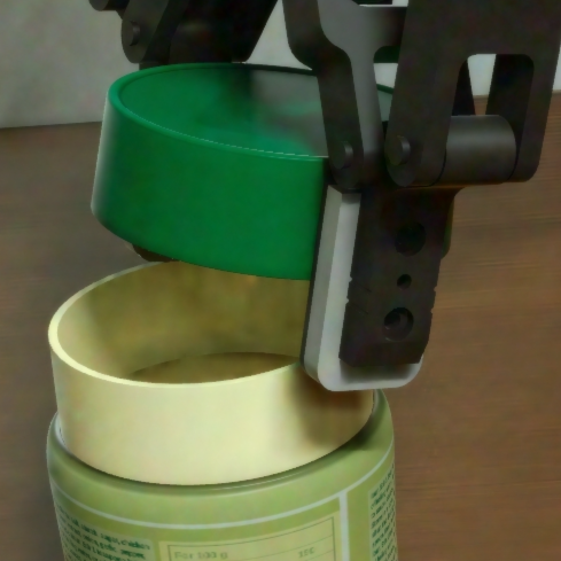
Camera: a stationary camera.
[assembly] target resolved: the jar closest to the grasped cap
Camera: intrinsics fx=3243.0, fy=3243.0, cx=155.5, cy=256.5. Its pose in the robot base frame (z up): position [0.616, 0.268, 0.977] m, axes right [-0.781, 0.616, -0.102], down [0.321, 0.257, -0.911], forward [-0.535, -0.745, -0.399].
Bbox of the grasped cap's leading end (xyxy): [91, 170, 450, 281]
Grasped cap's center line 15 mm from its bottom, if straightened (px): (263, 150)
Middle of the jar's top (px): (206, 316)
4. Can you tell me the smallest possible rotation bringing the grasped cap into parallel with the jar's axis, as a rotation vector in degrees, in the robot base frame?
[2, 13, 0]
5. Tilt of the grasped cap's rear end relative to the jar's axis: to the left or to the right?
Right
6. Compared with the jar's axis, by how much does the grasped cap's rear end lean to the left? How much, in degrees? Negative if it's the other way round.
-12
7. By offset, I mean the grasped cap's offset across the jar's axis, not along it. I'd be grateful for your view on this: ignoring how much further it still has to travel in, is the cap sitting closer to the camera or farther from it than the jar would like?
closer
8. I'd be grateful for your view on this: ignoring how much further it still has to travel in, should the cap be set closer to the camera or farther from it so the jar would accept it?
farther
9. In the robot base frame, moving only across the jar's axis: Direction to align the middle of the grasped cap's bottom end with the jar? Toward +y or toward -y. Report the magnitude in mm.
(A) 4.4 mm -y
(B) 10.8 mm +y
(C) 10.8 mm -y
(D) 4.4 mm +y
C
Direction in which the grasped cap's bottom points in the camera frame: [-0.10, 0.95, 0.30]
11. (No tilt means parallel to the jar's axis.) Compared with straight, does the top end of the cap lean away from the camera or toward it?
away
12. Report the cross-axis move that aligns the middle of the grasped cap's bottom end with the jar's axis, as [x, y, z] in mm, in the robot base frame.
[9.4, -10.8, 0.0]
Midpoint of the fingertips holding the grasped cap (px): (261, 315)
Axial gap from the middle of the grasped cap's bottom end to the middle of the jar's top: 19.5 mm
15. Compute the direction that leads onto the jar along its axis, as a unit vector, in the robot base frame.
[0.00, 0.00, -1.00]
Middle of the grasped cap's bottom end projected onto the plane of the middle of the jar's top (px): (279, 315)
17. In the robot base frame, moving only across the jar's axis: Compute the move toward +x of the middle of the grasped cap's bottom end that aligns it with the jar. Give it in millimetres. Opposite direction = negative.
9.4
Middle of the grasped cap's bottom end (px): (270, 223)
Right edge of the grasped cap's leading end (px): (449, 240)
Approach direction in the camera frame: [0.10, 0.91, 0.40]
